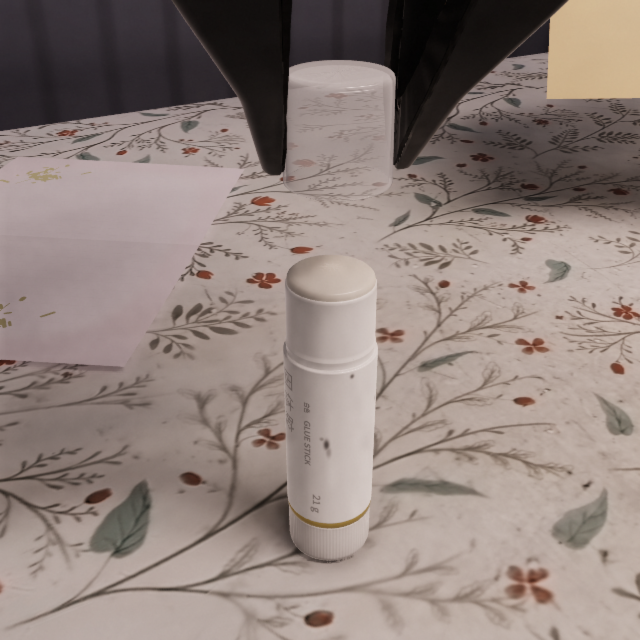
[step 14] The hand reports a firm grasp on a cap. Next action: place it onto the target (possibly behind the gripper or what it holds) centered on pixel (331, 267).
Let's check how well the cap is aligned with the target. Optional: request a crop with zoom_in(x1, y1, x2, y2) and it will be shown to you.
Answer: zoom_in(170, 50, 480, 360)
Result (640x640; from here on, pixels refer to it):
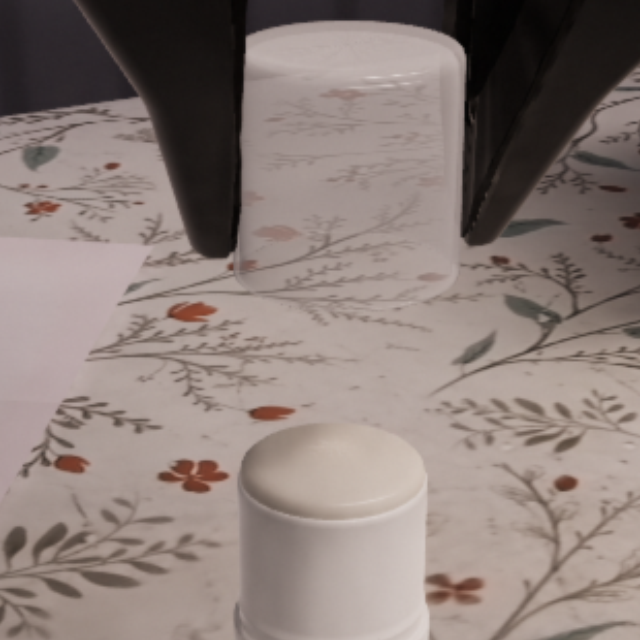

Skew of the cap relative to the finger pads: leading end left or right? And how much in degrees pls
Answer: 0°

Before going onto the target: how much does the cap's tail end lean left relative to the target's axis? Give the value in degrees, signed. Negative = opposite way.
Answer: 0

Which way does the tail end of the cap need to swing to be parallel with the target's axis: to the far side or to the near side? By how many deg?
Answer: 0°
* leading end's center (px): [346, 270]
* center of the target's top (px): [332, 448]
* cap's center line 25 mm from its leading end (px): [348, 48]
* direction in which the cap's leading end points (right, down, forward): [0.00, 0.86, 0.51]
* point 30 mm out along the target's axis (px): [334, 209]

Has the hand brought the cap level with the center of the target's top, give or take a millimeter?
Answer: no
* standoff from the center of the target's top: 22.5 mm
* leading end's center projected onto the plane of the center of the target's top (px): [344, 445]
